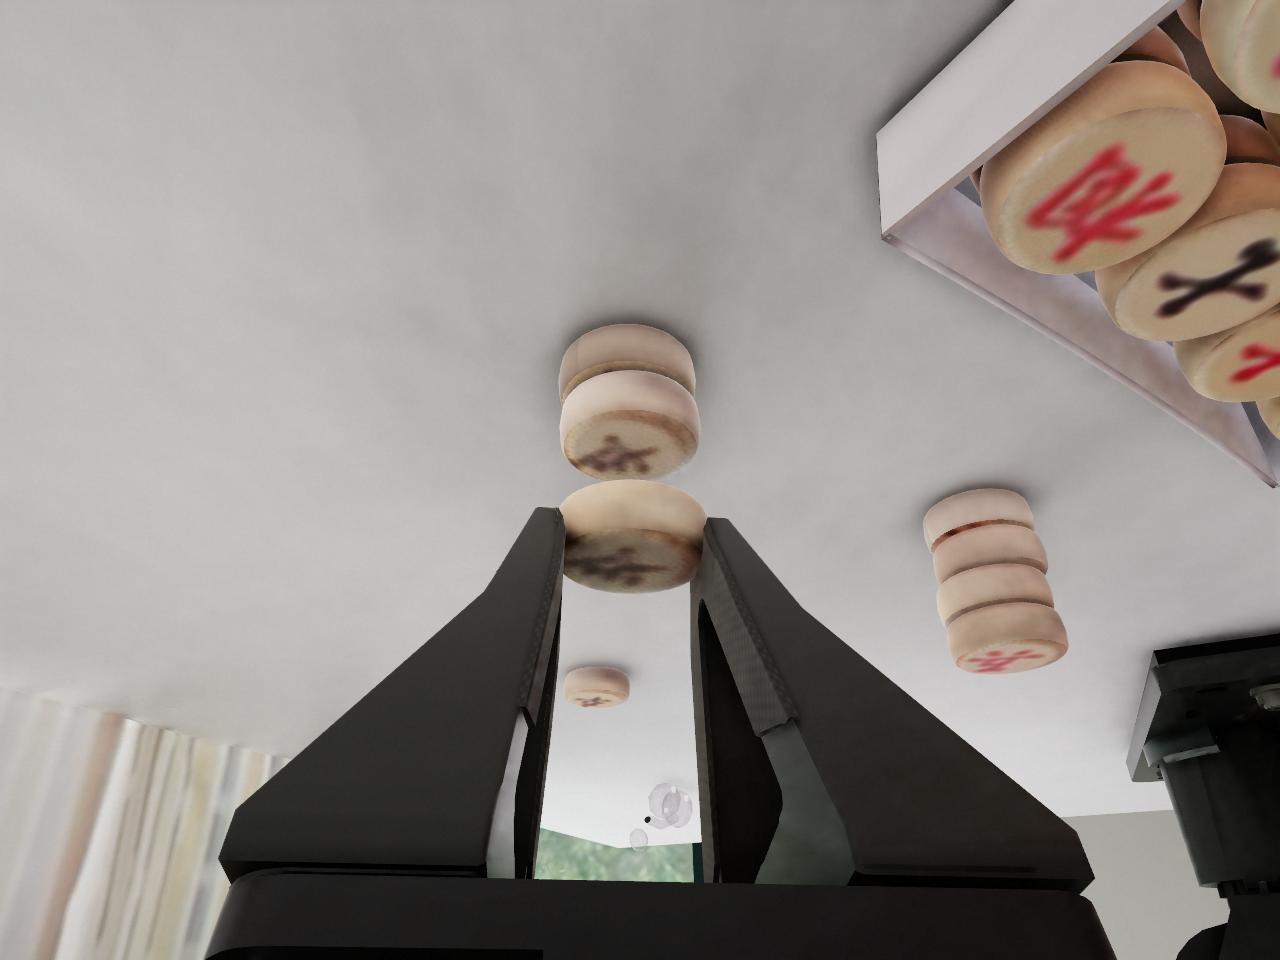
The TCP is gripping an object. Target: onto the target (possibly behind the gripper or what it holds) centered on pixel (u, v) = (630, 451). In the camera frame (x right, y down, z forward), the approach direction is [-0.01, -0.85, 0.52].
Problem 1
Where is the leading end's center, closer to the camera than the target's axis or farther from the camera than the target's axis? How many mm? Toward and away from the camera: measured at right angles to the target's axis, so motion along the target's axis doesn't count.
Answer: closer, 4 mm

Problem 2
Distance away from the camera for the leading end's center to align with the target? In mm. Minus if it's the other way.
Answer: 4

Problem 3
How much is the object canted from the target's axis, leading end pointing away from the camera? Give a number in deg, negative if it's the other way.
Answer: 0.1

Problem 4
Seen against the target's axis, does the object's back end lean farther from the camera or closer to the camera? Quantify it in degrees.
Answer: closer, 0.1°

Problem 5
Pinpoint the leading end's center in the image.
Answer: (631, 514)

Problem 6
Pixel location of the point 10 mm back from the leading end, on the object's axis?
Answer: (630, 566)

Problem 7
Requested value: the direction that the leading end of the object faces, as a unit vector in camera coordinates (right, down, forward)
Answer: [0.01, -0.85, 0.52]

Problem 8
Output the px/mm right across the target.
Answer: 5.3

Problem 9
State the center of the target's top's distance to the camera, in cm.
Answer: 15.1 cm

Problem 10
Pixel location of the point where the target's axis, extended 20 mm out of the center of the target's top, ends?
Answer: (630, 547)

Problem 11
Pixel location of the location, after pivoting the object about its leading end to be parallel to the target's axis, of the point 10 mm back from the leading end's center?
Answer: (631, 566)

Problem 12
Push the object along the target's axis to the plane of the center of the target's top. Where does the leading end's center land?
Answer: (631, 440)

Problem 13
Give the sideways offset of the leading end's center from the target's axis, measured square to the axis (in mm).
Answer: 4 mm
